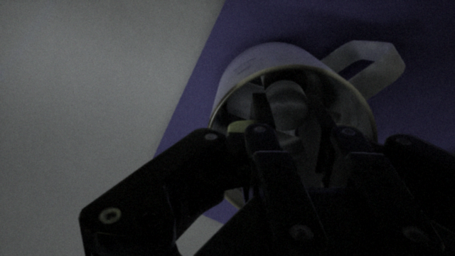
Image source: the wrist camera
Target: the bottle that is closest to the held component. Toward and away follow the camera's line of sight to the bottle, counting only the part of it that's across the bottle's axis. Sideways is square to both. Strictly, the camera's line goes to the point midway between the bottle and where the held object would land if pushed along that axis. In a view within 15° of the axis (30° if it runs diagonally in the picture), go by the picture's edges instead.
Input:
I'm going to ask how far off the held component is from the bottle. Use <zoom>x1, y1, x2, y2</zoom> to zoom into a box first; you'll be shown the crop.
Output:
<zoom>230, 30, 330, 130</zoom>
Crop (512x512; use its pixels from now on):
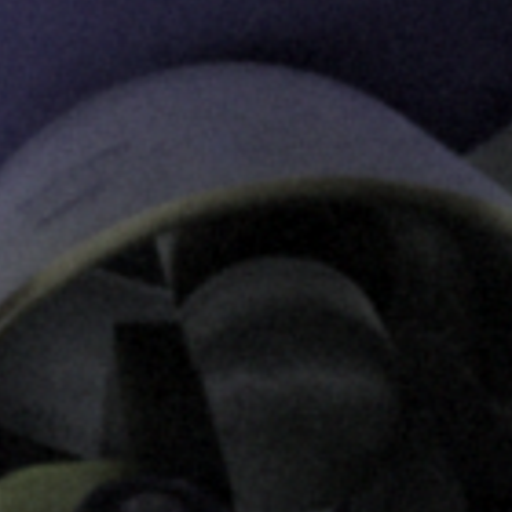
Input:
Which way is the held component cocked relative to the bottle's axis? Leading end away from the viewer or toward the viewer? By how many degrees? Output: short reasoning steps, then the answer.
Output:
If it were straight, the held component would be seen about 17° from end-on
It's seen about 25° from end-on
Its rear end leans 25 - 17 = 8° away from the viewer, so its leading end points toward the viewer
So: Toward, 8°
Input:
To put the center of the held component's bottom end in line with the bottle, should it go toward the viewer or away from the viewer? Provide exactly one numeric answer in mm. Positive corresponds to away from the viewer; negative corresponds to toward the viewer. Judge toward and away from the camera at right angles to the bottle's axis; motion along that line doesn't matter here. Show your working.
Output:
Leading end at (271, 359), bottle at (296, 292)
Gap along the axis ≈ 8.3 mm
Pushed straight on, it lands at (262, 337)
Its miss has a component of 25.6 px away from the viewer
Scale that way ≈ 9.56 px/mm
Offset = 25.6 / 9.56 = 2.7 mm
So: -2.7
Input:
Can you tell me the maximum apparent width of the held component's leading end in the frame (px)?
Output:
225 px
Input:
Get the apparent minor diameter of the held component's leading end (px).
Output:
198 px
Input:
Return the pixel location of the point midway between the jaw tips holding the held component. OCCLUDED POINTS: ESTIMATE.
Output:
(267, 423)
